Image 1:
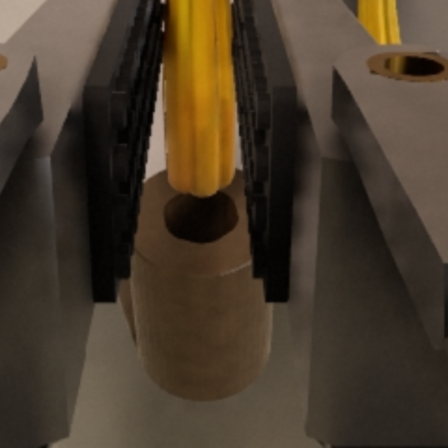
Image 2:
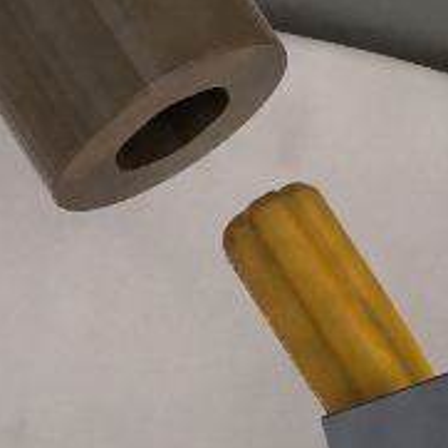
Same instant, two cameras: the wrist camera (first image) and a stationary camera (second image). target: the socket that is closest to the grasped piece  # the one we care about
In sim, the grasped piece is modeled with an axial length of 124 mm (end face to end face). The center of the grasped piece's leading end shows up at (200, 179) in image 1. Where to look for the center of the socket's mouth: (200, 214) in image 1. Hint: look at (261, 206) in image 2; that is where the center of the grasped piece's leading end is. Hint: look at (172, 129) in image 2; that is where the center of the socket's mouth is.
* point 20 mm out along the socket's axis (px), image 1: (198, 139)
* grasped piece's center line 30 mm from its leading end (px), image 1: (198, 46)
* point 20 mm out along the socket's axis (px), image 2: (269, 275)
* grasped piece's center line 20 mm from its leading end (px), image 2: (358, 357)
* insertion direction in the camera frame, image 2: [-0.54, -0.79, 0.29]
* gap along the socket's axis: 13.4 mm
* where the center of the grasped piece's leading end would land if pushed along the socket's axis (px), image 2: (196, 109)
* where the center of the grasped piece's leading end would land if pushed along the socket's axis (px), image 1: (201, 227)

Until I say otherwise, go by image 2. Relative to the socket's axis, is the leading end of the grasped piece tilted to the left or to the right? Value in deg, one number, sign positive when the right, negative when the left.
1

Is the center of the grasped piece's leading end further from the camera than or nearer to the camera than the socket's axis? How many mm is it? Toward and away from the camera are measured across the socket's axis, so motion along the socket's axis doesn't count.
nearer, 1.0 mm

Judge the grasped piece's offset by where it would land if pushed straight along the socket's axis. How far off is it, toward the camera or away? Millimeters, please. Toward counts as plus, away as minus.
+1.0 mm

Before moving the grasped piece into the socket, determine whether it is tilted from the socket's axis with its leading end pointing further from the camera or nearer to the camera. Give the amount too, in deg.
0 degrees

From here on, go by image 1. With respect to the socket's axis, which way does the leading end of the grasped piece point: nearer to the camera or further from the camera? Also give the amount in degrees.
nearer, 1 degree
